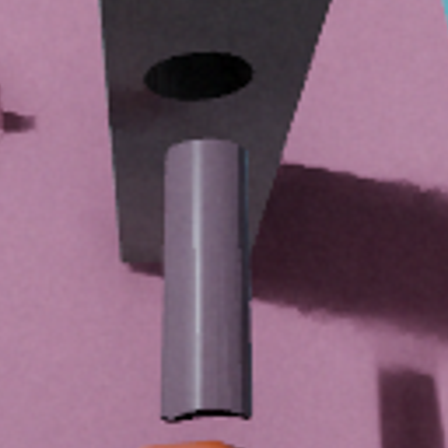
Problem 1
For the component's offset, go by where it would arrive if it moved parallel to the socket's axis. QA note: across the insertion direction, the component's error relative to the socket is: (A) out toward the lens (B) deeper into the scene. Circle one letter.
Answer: B

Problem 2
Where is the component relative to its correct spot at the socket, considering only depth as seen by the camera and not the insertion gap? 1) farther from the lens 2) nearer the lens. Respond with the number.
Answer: 1

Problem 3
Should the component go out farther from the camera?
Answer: No
